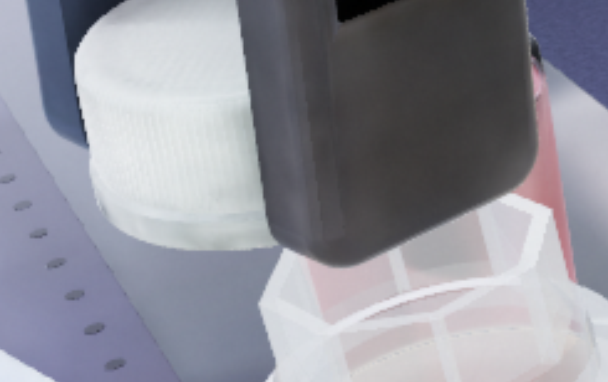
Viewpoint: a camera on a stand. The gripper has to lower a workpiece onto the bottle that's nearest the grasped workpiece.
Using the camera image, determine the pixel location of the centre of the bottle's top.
(406, 255)

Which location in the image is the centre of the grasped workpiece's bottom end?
(276, 158)

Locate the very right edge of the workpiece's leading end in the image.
(453, 119)

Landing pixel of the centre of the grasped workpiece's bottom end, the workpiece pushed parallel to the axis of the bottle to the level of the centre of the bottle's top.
(296, 227)

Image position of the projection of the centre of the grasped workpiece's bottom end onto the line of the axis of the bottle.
(387, 184)

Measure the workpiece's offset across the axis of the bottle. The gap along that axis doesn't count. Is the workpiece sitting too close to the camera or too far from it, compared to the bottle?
Too far

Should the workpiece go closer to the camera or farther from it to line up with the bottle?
Closer

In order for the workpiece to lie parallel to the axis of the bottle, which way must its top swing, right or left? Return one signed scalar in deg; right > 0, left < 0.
-4

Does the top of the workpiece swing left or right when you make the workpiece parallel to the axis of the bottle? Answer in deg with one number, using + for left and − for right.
4

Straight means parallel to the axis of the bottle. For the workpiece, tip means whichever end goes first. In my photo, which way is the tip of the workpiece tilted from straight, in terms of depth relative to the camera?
Away from the camera

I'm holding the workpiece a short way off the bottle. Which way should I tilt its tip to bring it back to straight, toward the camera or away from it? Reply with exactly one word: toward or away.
toward

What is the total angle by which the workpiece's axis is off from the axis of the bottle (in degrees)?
5
